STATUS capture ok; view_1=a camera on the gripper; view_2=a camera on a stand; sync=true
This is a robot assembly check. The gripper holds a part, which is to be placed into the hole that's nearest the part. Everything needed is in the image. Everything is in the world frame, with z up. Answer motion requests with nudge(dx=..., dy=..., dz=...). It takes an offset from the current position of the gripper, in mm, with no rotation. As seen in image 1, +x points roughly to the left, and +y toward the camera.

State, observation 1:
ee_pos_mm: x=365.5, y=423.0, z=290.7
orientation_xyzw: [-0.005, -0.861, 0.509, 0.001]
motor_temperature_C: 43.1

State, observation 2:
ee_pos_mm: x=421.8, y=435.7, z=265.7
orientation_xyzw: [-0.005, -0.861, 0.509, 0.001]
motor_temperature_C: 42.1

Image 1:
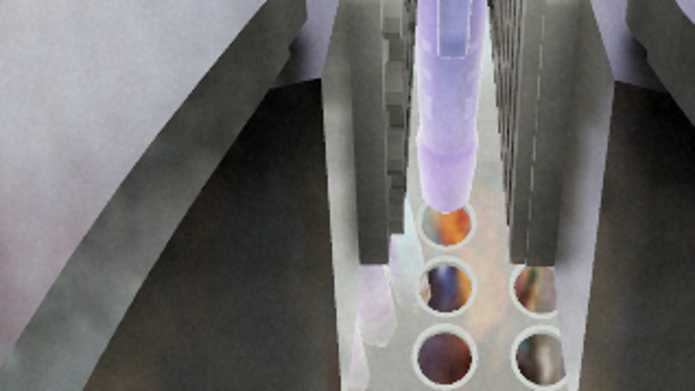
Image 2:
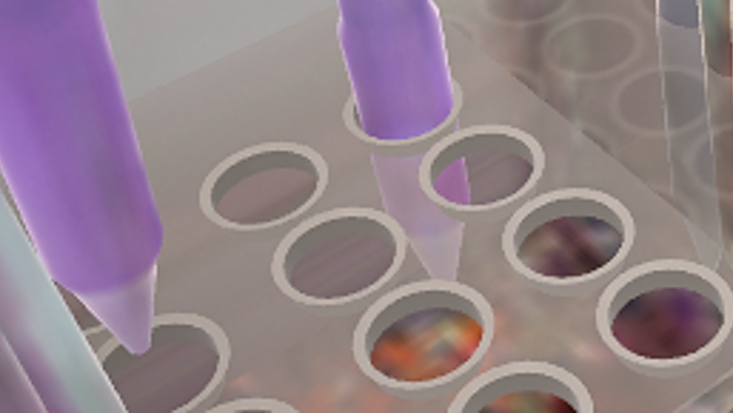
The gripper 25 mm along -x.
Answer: nudge(dx=-25.0, dy=0.0, dz=0.0)
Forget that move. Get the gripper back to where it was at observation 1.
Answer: nudge(dx=-56.3, dy=-12.7, dz=25.0)
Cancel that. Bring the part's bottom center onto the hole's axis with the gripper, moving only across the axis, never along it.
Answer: nudge(dx=-0.2, dy=2.1, dz=0.0)
